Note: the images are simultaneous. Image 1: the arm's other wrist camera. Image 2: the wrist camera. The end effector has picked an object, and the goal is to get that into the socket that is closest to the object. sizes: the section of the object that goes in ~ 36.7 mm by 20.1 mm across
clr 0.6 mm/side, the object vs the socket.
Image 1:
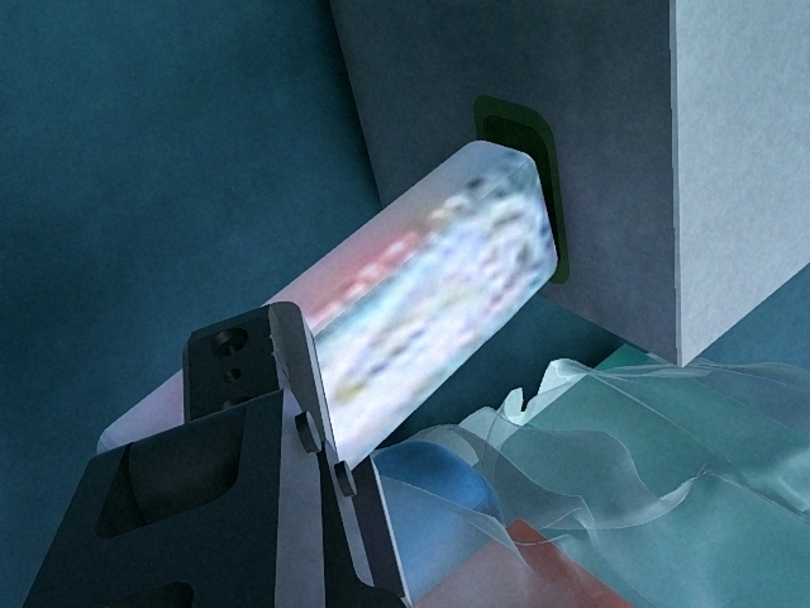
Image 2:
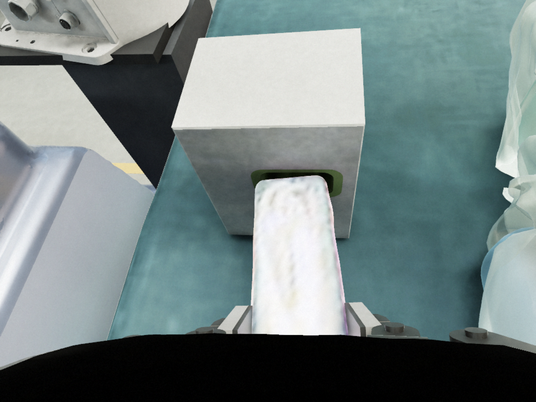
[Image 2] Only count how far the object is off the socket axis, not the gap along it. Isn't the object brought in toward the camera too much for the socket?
Yes

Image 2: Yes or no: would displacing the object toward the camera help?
No

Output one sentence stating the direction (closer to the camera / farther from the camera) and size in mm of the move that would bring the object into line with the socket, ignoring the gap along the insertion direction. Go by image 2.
Move it 5.4 mm farther from the camera.

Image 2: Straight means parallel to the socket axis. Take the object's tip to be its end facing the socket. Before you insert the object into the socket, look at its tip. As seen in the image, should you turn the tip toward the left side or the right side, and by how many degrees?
The right side, 6.3 degrees

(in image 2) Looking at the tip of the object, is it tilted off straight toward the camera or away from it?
Away

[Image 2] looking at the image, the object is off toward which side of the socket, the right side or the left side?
the left side

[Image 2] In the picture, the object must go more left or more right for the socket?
More right

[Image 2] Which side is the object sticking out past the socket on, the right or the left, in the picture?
left
